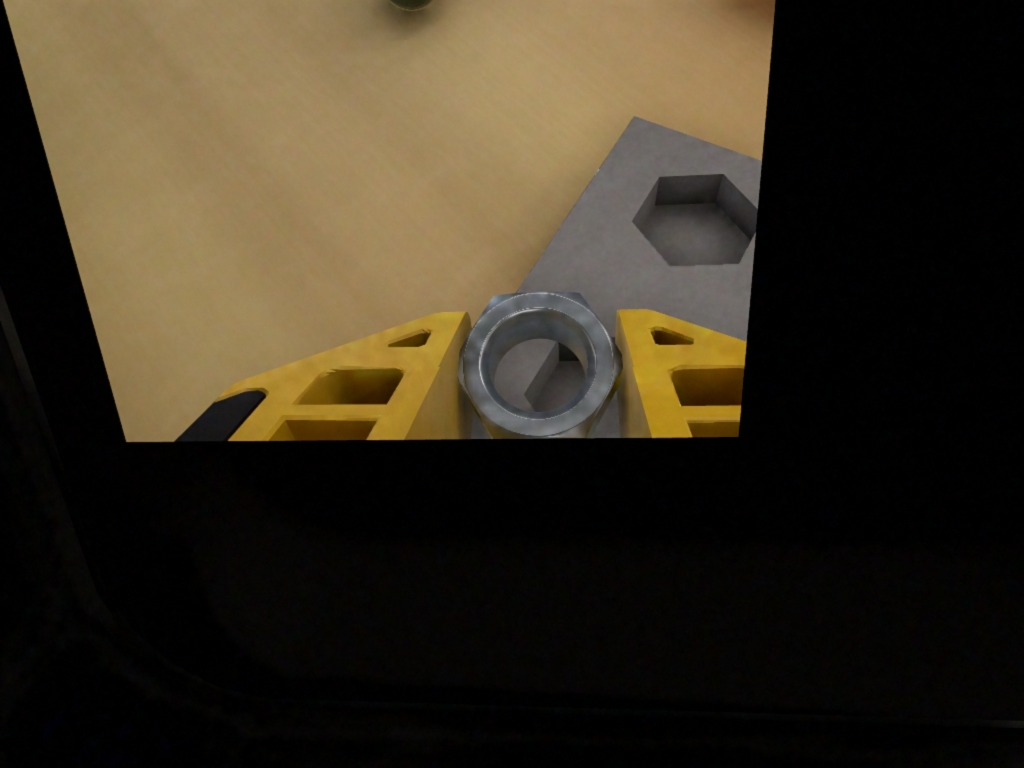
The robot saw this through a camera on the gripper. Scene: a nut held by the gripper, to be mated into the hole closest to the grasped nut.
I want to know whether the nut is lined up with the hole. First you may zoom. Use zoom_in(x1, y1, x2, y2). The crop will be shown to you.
zoom_in(370, 270, 850, 750)
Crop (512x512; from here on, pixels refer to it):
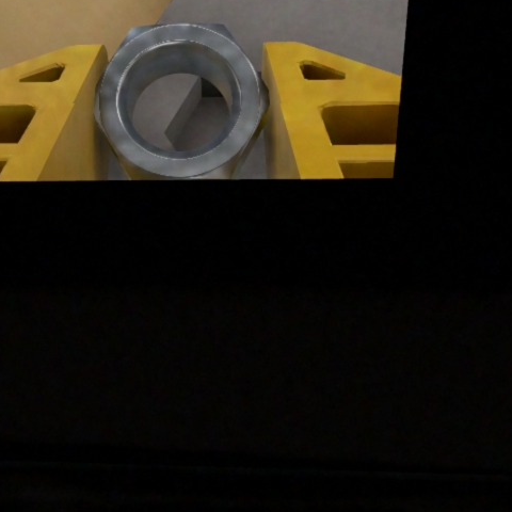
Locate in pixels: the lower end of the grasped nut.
(181, 122)
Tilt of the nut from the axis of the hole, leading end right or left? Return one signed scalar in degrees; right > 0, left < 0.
-1
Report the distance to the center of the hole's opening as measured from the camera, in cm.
13.3 cm
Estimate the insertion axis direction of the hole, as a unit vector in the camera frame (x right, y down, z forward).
[0.07, 0.44, 0.90]
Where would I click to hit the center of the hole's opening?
(241, 130)
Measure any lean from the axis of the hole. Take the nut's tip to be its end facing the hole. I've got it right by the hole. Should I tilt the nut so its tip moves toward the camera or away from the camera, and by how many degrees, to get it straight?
Tip toward the camera, 10°
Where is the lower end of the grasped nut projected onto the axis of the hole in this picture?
(246, 75)
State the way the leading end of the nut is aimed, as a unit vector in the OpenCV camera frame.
[0.07, 0.28, 0.96]
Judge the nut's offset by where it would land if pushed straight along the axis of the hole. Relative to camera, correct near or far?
Far
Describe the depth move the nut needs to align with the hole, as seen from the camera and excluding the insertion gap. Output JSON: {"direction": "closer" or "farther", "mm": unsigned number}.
{"direction": "farther", "mm": 8}
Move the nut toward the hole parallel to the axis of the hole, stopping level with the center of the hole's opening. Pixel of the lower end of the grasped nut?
(185, 172)
